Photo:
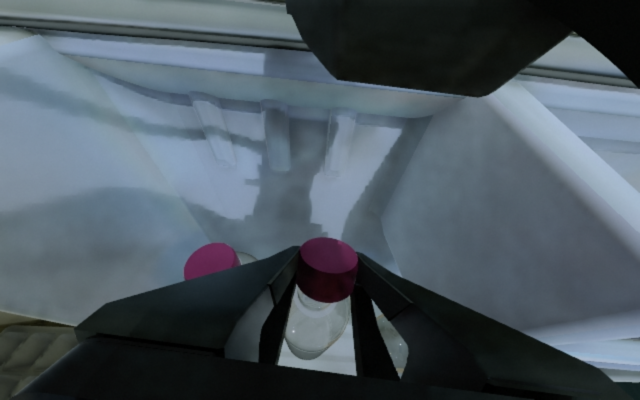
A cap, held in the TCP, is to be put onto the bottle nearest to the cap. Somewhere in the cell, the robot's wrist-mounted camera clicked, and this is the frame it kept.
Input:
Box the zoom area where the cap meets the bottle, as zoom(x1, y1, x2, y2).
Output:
zoom(260, 220, 380, 340)
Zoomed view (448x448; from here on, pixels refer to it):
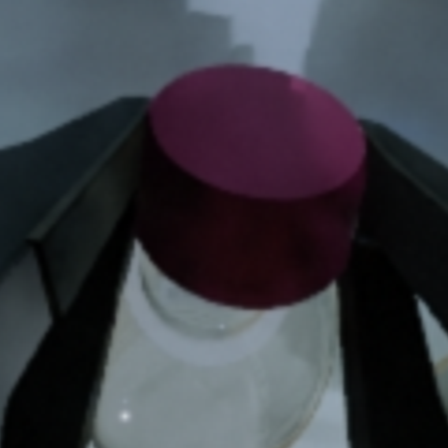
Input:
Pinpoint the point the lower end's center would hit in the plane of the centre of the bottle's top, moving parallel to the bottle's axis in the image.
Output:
[225, 278]
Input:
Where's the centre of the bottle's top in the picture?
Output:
[212, 246]
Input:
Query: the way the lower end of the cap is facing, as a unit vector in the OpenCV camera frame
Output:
[-0.13, 0.93, 0.34]
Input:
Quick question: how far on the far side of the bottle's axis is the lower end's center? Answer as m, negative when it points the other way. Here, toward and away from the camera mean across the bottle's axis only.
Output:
-0.0045
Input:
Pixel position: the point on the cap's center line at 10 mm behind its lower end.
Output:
[251, 159]
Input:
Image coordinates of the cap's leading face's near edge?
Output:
[220, 308]
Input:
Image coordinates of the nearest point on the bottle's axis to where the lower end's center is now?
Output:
[225, 180]
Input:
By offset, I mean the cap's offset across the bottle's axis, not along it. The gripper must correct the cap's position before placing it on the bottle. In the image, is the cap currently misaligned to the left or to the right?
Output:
To the right
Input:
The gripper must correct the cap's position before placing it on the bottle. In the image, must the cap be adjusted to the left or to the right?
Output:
To the left
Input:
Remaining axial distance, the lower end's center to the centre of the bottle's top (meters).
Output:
0.0281 m
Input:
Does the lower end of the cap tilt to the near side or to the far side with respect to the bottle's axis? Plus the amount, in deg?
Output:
27° to the near side
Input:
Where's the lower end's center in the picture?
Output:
[241, 217]
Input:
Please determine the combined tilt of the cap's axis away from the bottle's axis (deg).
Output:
27
